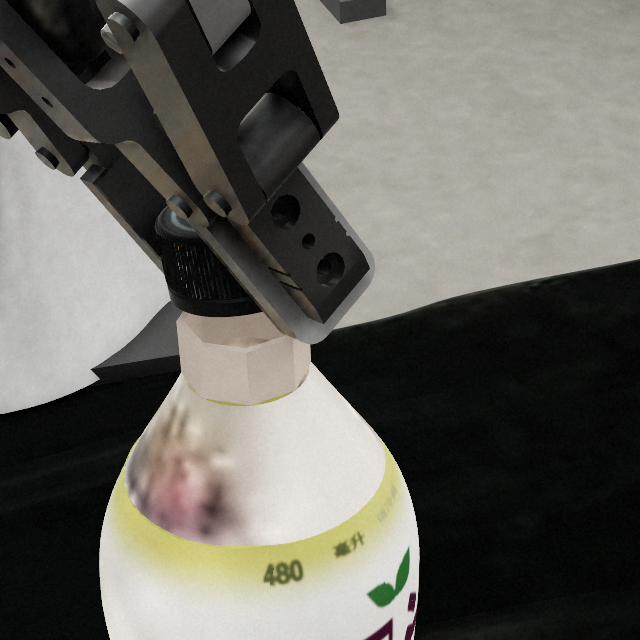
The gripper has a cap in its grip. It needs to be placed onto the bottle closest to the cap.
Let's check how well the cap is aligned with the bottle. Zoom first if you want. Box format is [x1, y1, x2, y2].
[120, 140, 420, 440]
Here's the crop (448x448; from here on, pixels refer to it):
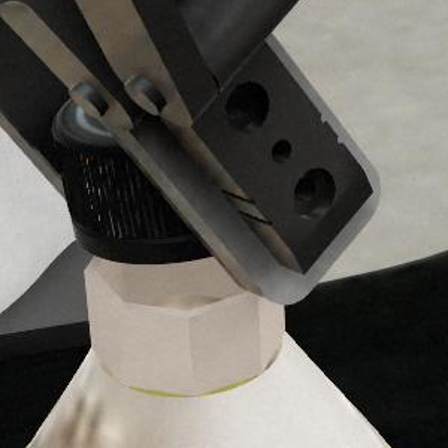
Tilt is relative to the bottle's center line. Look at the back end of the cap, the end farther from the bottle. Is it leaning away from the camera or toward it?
Away
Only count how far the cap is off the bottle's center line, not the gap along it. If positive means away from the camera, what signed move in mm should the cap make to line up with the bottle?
-3 mm
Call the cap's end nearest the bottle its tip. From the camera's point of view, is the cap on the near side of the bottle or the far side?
The far side.
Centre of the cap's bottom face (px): [192, 210]
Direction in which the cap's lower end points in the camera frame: [0.17, 0.89, 0.43]
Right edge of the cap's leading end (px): [310, 188]
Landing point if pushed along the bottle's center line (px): [195, 250]
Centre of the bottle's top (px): [182, 262]
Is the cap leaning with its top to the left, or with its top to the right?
Top to the left
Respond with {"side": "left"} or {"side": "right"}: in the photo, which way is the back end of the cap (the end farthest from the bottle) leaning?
{"side": "left"}
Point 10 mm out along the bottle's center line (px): [177, 198]
